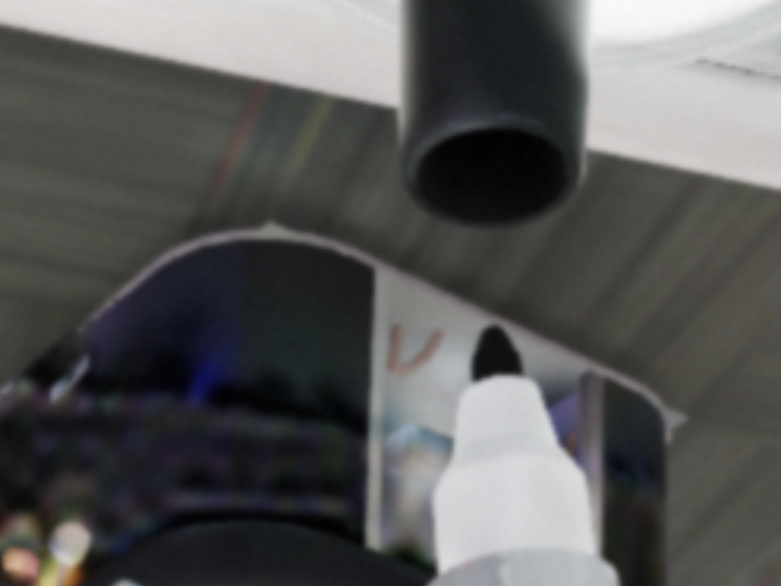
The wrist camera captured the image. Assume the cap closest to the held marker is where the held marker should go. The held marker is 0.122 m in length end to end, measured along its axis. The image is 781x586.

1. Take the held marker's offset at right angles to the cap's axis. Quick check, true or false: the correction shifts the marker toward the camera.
False

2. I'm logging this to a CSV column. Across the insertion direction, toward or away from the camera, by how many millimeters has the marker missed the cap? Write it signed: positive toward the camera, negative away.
4.8

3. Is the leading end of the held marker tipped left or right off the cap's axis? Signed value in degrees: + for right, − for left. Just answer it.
-5.9

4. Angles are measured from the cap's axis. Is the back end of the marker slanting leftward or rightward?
It slants rightward.

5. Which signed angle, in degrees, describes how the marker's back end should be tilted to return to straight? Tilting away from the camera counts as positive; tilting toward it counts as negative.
-2.0°

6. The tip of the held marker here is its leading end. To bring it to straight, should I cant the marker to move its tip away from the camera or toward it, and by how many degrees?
Tip away from the camera, 2.0°

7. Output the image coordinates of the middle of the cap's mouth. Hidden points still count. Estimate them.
(491, 176)

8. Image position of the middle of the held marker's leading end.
(492, 327)

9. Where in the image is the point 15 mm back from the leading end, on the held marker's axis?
(508, 488)

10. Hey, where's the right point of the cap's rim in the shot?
(569, 174)

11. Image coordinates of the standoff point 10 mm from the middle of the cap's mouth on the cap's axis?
(490, 273)

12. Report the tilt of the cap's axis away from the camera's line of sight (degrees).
53.5

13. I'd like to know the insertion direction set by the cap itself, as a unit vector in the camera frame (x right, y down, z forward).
[0.06, -0.94, 0.34]

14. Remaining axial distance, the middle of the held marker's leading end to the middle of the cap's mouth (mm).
18.6 mm

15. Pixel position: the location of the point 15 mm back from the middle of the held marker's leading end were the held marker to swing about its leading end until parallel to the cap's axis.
(489, 486)

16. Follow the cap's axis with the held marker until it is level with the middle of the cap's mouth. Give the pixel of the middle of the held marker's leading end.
(495, 141)
